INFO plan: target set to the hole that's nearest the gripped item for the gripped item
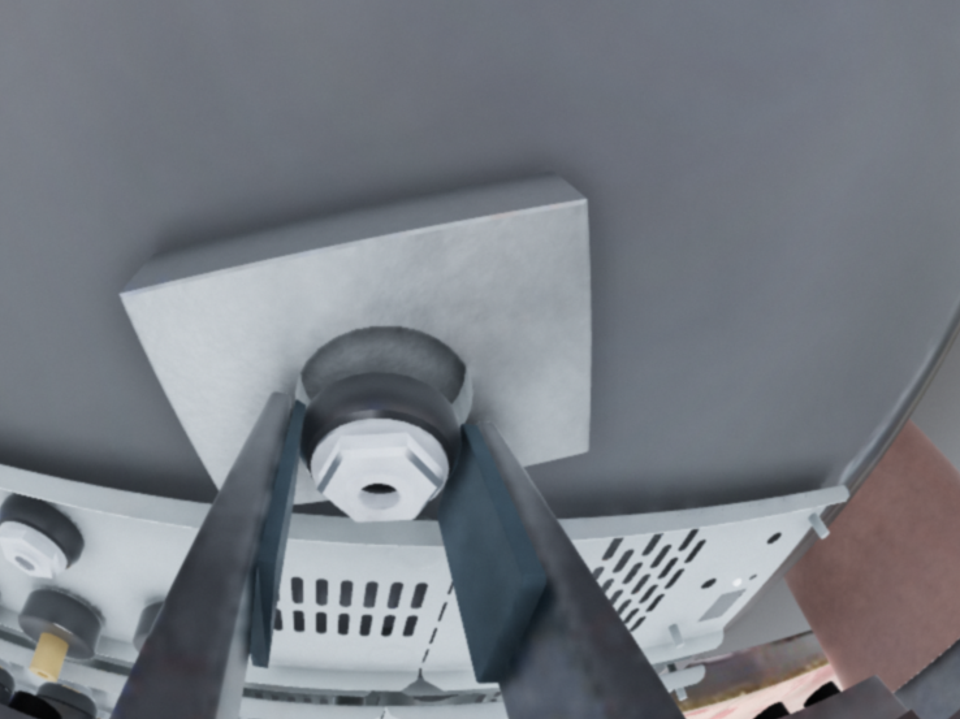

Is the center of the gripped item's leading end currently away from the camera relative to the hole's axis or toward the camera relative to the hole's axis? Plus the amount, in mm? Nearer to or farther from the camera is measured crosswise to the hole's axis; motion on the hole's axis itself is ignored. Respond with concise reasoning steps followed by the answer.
Leading end at (380, 435), hole at (384, 402)
Gap along the axis ≈ 4.0 mm
Pushed straight in, it lands at (380, 421)
Its miss has a component of 19.1 px away from the camera
Scale that way ≈ 4.03 px/mm
Offset = 19.1 / 4.03 = 4.7 mm
Answer: Away, 4.7 mm
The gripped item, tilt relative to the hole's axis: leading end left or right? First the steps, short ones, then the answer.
Leading end at (380, 435)
10 mm back along its center line: (379, 474)
If it were straight, that would be at (381, 473)
The difference has a component of 2.2 px left
At about 5.82 px/mm, that's 2.2 / 5.82 = 0.4 mm
Its rear end leans asin(0.4 / 10) = 2° that way, so its leading end points right
Answer: Right
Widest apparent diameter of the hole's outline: 177 px
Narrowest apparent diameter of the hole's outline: 138 px
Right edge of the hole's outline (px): (472, 398)
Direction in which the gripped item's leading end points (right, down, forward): [-0.02, -0.49, 0.87]
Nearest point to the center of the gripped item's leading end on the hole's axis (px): (384, 416)
